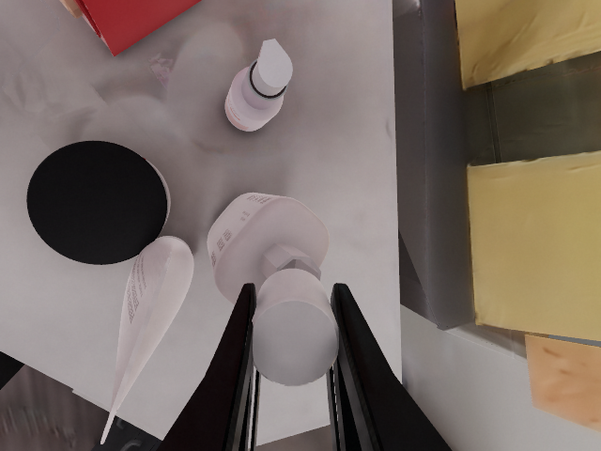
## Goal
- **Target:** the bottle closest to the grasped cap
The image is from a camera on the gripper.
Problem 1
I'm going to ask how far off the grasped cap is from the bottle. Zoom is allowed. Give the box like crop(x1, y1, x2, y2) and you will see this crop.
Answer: crop(190, 230, 380, 420)
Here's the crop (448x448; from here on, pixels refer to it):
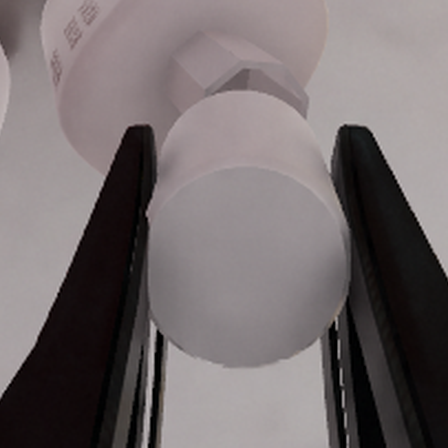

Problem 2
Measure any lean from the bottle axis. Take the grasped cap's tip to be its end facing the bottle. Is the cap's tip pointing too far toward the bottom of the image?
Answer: Yes

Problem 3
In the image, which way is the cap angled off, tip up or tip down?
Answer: Tip down

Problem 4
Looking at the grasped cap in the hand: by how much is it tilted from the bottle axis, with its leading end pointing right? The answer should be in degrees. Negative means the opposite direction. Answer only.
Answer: 15

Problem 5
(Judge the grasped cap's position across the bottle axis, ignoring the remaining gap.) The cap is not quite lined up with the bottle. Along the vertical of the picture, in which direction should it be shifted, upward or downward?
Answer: Upward

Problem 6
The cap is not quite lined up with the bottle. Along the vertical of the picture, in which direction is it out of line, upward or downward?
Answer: Downward

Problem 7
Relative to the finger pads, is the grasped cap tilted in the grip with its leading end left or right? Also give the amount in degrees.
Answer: Right, 2°
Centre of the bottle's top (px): (254, 116)
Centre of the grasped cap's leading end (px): (241, 171)
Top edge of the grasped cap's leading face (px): (240, 89)
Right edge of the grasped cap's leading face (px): (323, 169)
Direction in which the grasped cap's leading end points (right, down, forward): [-0.03, -0.07, 1.00]
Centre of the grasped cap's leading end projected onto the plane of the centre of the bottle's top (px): (220, 146)
